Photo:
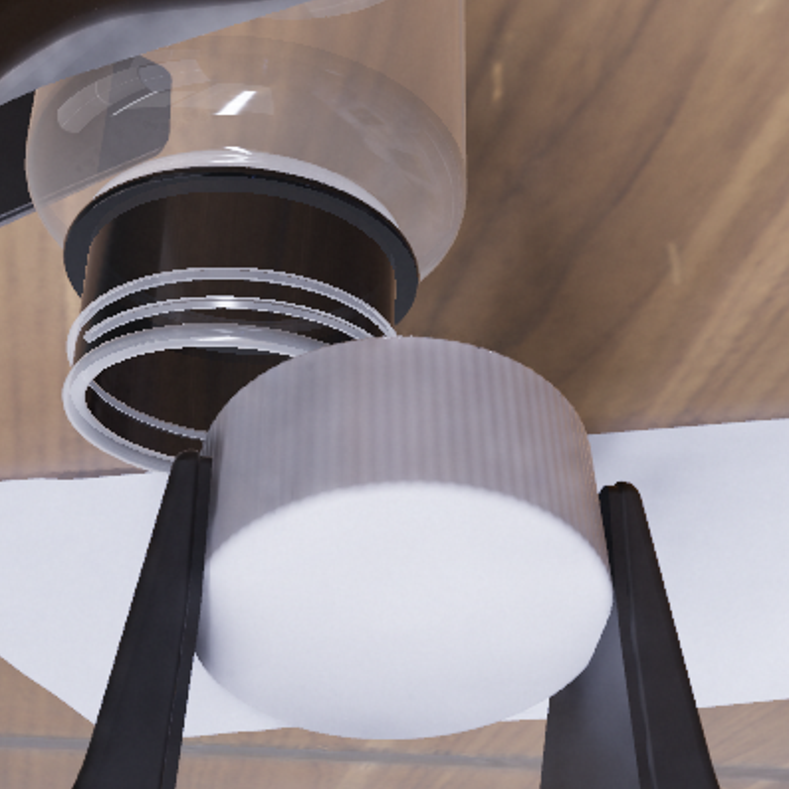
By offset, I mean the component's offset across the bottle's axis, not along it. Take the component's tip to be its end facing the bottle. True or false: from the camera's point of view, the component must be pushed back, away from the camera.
True
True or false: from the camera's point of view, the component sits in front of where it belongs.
True
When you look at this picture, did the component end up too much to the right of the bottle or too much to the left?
right
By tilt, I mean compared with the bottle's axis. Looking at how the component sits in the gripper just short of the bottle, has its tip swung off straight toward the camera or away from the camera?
Its tip has swung 17° away from the camera.
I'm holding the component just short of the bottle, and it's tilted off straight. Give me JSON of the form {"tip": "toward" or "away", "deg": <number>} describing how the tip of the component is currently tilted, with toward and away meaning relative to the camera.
{"tip": "away", "deg": 17}
